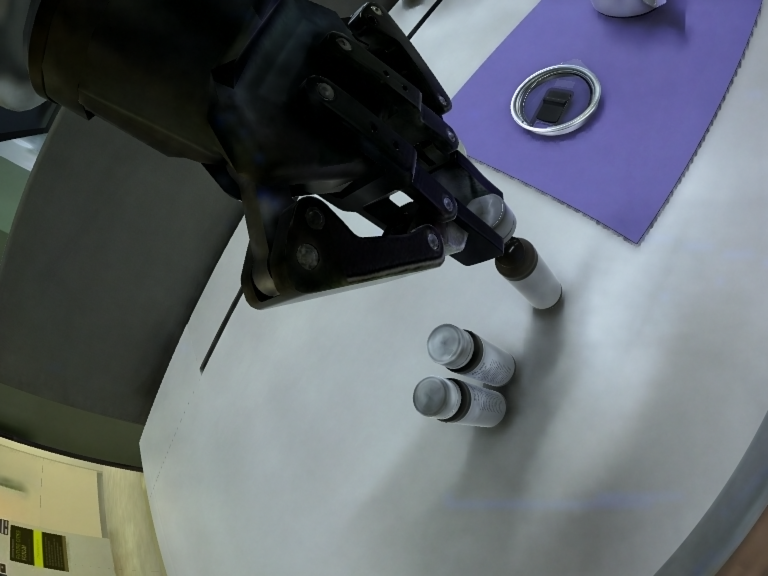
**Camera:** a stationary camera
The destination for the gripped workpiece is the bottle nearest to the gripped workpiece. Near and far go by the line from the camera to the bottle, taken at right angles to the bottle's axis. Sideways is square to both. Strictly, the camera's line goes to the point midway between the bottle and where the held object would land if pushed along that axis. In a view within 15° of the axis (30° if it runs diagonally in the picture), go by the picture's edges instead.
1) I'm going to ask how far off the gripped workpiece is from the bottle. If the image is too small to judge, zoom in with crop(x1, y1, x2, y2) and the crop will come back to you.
crop(450, 200, 550, 300)
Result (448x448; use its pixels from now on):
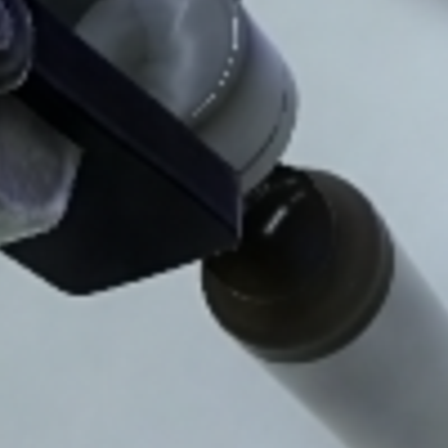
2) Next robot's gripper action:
Shift the gripped workpiece 2.9 mm left and 4.0 mm away from the camera. Then slide it straight on.
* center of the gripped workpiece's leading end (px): (204,122)
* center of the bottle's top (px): (258,223)
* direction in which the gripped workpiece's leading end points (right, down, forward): [0.63, 0.35, 0.69]
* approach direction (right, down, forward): [0.64, 0.35, 0.68]
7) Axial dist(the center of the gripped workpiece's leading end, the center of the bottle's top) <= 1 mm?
no
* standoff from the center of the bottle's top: 25.6 mm
